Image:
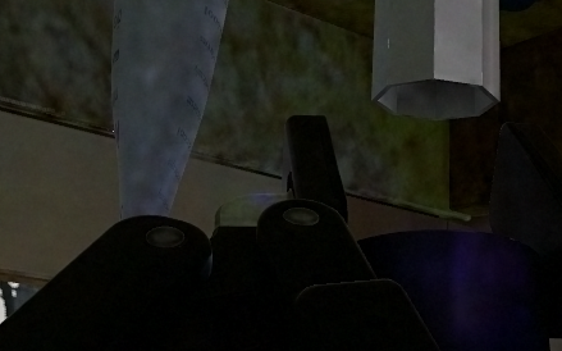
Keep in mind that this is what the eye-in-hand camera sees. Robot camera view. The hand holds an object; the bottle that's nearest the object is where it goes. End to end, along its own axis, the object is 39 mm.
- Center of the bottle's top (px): [435, 101]
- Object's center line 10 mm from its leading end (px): [433, 325]
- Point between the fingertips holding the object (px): [407, 163]
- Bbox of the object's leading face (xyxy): [322, 228, 540, 294]
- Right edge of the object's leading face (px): [539, 262]
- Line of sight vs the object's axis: 72 degrees
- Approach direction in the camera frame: [0.07, -0.94, 0.33]
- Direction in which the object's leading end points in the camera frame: [0.02, -0.88, 0.47]
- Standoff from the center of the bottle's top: 32.9 mm
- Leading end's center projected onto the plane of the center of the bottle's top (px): [432, 77]
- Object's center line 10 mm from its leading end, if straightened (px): [428, 327]
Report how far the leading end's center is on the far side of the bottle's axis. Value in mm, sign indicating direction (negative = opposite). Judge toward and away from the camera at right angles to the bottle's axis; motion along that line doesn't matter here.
-12.2
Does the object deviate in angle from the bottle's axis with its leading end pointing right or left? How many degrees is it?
4 degrees left
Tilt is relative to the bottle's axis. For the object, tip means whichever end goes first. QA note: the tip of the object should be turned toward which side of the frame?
Right
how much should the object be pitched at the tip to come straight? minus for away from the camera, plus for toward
+8°
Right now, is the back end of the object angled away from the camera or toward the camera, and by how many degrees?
Toward the camera, 8 degrees
